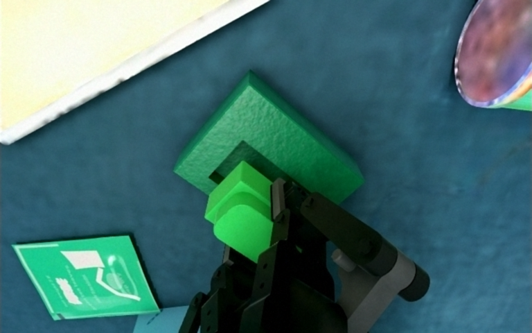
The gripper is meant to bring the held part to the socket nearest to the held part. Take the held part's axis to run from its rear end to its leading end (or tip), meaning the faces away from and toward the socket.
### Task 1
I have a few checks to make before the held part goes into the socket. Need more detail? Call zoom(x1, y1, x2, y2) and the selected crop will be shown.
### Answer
zoom(130, 50, 350, 270)
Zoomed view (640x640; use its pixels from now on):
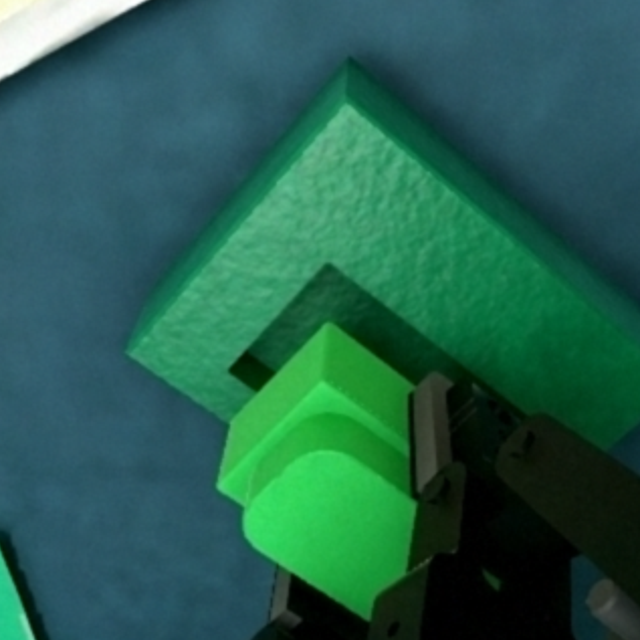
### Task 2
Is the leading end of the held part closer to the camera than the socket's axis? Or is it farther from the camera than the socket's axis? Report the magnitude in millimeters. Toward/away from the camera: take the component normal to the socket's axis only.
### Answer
3 mm farther
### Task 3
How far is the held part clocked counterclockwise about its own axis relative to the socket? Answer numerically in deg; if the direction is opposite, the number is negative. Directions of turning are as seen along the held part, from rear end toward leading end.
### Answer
-1
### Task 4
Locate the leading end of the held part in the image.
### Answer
(395, 457)
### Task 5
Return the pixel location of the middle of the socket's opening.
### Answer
(392, 403)
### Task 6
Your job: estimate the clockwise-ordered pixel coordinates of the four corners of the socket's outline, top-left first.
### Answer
(327, 260), (552, 434), (449, 527), (226, 371)
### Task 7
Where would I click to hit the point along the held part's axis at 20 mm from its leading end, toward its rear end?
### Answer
(396, 517)
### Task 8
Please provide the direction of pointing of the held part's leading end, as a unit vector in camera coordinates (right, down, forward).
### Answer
[-0.01, -0.49, 0.87]
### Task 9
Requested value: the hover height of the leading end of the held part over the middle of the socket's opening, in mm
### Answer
17
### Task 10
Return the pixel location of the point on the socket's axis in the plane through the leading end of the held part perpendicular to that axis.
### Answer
(393, 446)
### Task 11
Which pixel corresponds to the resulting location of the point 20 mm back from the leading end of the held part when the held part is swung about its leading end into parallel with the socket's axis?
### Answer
(396, 515)
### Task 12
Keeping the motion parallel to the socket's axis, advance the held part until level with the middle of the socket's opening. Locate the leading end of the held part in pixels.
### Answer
(394, 414)
